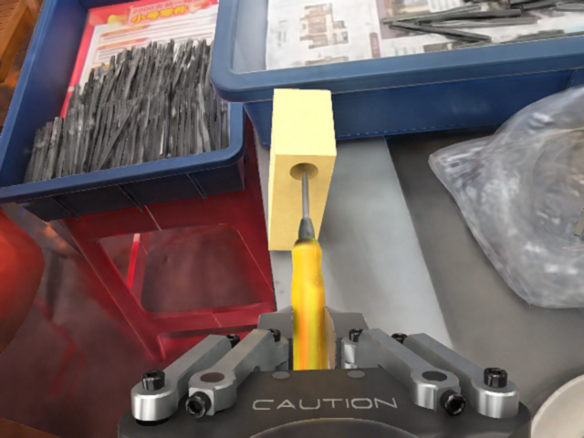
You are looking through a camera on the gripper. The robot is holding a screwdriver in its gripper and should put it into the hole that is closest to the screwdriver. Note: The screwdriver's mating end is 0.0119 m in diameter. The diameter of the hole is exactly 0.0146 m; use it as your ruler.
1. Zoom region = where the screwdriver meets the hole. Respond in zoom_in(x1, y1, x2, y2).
zoom_in(270, 160, 400, 290)
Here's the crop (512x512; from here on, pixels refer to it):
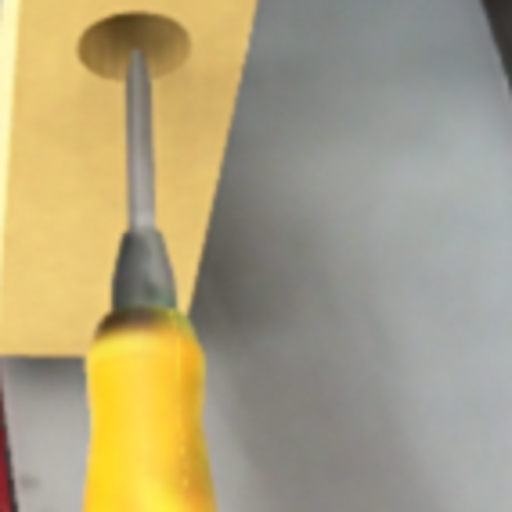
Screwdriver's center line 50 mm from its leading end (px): (146, 418)
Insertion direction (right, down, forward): [-0.03, -0.84, 0.54]
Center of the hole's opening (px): (134, 47)

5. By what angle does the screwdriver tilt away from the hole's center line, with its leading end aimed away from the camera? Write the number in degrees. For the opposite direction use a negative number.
-6

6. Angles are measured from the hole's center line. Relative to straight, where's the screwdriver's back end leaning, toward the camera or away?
It's leaning away from the camera.
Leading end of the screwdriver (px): (137, 52)
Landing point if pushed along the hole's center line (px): (136, 43)

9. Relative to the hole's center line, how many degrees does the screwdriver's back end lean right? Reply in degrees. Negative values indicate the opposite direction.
-1

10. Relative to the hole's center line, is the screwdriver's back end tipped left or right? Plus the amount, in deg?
Left, 1°
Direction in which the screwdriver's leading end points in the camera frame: [-0.01, -0.90, 0.44]
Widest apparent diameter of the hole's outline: 115 px
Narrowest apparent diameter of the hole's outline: 69 px
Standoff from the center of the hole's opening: 1.4 mm
